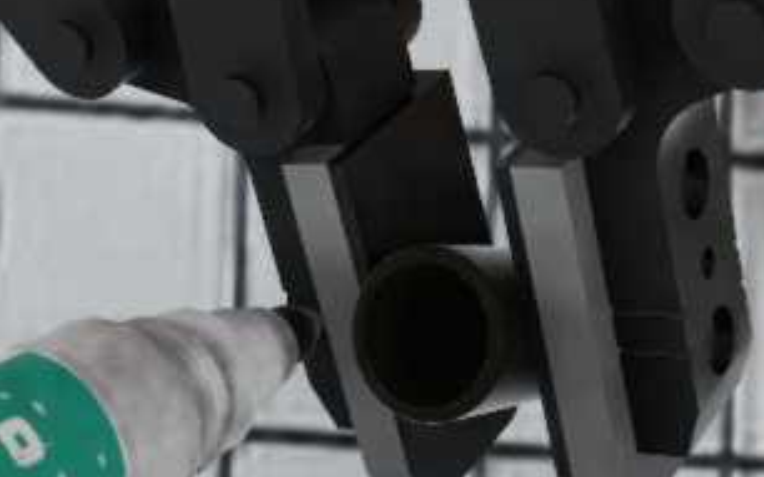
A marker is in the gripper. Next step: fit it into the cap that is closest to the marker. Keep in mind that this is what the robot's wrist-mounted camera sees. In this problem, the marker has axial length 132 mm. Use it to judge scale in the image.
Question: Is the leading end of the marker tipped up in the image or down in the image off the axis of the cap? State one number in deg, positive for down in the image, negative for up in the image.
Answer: -12
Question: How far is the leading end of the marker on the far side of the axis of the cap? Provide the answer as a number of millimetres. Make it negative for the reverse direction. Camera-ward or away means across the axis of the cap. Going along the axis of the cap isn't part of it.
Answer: -1
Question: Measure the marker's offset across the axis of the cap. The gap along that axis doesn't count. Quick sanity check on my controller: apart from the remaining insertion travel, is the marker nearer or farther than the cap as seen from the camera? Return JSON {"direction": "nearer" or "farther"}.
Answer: {"direction": "nearer"}
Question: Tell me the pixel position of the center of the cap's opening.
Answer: (424, 334)
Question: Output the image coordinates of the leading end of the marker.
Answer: (315, 320)
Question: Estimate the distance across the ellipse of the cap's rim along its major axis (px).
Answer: 146 px
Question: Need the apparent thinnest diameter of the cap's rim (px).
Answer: 124 px
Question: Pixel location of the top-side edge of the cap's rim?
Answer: (417, 262)
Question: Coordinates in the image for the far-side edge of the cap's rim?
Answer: (363, 340)
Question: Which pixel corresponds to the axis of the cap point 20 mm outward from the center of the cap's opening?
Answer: (301, 347)
